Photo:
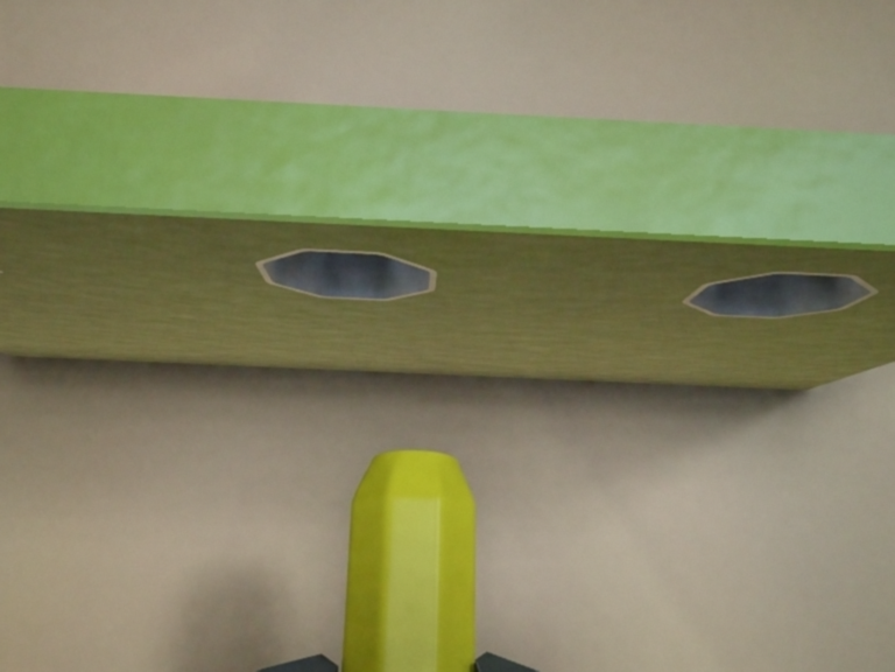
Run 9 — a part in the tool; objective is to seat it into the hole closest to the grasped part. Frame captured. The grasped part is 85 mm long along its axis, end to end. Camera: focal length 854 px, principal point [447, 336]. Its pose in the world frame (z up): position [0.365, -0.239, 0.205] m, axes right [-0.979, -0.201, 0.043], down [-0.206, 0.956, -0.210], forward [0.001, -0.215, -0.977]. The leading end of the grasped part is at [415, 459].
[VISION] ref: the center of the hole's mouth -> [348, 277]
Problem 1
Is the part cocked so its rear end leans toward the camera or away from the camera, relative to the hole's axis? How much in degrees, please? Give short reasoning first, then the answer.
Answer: If it were straight, the part would be seen about 86° from end-on
It's seen about 76° from end-on
Its rear end leans 86 - 76 = 10° toward the camera, so its leading end points away from the camera
So: Toward, 10°
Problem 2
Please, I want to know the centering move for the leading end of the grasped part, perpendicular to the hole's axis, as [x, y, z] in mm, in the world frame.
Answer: [9.8, 1.7, 14.9]
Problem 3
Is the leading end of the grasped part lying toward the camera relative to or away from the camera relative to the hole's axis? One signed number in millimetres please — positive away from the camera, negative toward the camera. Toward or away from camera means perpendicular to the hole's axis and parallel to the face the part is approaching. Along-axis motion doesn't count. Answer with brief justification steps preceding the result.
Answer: Leading end at [415, 459], hole at [348, 277]
Gap along the axis ≈ 22.7 mm
Pushed straight in, it lands at [421, 307]
Its miss has a component of 26.2 px away from the camera
Scale that way ≈ 1.81 px/mm
Offset = 26.2 / 1.81 = 14.5 mm
So: 14.5
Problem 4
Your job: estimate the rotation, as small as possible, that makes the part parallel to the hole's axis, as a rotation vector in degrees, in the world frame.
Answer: [-10, -2, -1]
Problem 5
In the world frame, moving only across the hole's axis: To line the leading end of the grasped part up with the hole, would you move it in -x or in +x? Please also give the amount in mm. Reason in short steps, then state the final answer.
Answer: Move right ≈ -10.5 mm, along [-0.99, -0.17, -0.04]
Move away from the camera ≈ -14.5 mm, along [0.04, 0.01, -1.00]
x: -10.5 × -0.99 + -14.5 × 0.04 = 9.8 mm
So: +x, 9.8 mm
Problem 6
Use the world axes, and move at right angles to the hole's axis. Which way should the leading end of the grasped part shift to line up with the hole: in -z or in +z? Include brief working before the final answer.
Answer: Move right ≈ -10.5 mm, along [-0.99, -0.17, -0.04]
Move away from the camera ≈ -14.5 mm, along [0.04, 0.01, -1.00]
z: -10.5 × -0.04 + -14.5 × -1.0 = 14.9 mm
So: +z
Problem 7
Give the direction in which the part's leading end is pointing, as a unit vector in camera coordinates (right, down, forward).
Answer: [0.02, -0.93, 0.37]
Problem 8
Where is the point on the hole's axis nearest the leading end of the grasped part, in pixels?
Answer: [337, 448]
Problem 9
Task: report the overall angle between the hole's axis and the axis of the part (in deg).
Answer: 10°
